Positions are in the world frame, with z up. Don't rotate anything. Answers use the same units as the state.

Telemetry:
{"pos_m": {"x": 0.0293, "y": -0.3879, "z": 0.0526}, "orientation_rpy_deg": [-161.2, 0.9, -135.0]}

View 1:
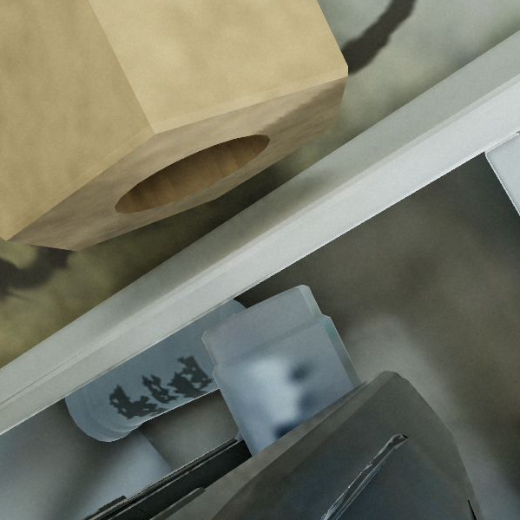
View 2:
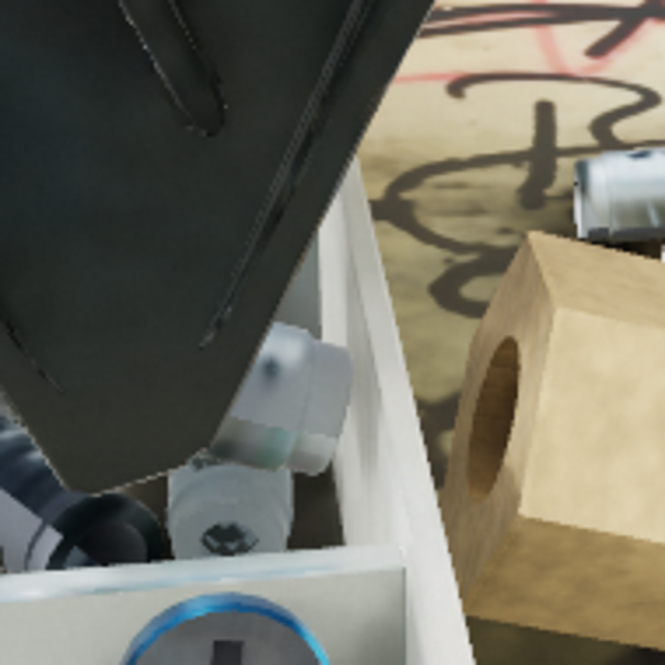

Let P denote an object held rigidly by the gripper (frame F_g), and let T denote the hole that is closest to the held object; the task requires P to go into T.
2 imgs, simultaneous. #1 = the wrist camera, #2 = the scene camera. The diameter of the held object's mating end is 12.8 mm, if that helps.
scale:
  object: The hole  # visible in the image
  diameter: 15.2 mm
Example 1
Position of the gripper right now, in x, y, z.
{"x": 0.0293, "y": -0.3879, "z": 0.0526}
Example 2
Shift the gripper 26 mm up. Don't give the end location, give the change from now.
{"x": 0.0000, "y": 0.0000, "z": 0.0260}
